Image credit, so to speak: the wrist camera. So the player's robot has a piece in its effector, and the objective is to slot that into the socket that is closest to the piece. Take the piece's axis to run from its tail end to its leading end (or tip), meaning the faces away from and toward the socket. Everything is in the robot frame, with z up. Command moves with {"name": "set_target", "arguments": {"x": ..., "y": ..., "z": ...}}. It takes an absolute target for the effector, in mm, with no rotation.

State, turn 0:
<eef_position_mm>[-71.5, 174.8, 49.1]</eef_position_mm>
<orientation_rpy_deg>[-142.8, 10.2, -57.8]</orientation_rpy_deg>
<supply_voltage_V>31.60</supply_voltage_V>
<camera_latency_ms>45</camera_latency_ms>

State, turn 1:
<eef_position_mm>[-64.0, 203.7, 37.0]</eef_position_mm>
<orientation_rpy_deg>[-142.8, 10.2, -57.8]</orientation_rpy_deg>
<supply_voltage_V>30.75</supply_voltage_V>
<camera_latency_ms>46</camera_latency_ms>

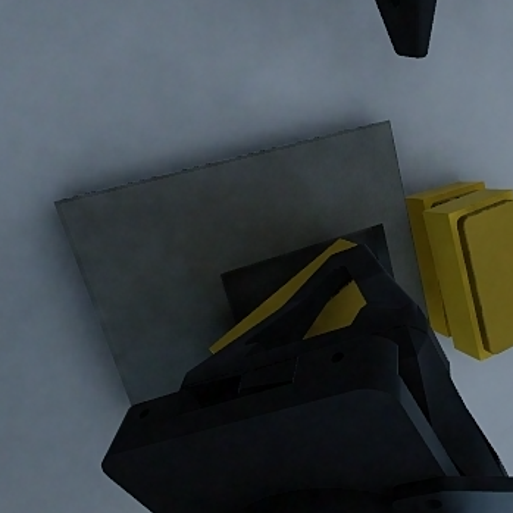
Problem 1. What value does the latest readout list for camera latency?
46 ms
